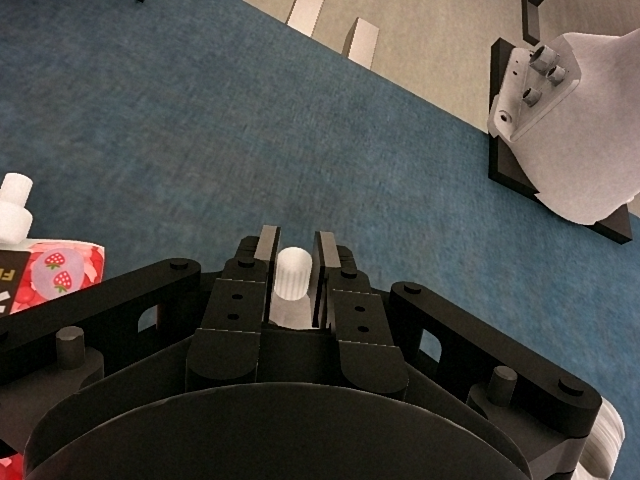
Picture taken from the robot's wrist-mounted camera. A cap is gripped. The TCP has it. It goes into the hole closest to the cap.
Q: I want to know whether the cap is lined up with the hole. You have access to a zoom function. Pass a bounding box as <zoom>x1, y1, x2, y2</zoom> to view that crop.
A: <zoom>190, 230, 340, 380</zoom>
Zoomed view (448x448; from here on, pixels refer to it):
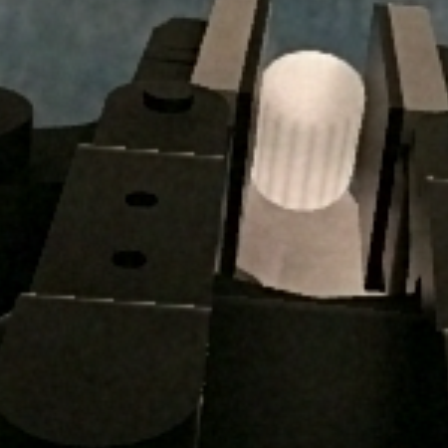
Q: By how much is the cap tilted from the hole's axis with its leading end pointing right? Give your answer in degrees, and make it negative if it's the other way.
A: +1
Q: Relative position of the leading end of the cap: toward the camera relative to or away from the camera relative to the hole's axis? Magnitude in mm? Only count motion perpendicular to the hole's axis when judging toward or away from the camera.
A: toward, 1.3 mm
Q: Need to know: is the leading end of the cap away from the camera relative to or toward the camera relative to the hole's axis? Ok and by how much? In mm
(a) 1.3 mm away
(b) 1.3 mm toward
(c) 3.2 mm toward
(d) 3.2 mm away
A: b
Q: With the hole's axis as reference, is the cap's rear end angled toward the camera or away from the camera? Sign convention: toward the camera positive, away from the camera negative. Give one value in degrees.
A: +6
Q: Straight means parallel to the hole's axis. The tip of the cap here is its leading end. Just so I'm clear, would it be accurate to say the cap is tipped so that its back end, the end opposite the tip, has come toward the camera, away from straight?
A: Yes
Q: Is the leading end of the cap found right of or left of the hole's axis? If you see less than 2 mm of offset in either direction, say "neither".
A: right
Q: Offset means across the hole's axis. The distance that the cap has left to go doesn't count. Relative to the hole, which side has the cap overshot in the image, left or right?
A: Right
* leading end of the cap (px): (299, 176)
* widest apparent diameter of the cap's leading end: 100 px
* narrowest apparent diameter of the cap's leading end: 76 px
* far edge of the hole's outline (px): (228, 211)
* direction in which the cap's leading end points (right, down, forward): [-0.14, 0.72, 0.68]
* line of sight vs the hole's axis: 44°
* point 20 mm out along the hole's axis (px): (233, 154)
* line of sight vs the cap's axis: 41°
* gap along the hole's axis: 19.0 mm
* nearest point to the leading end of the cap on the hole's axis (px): (232, 160)
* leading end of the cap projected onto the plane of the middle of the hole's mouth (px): (282, 272)
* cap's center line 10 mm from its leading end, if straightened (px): (309, 121)
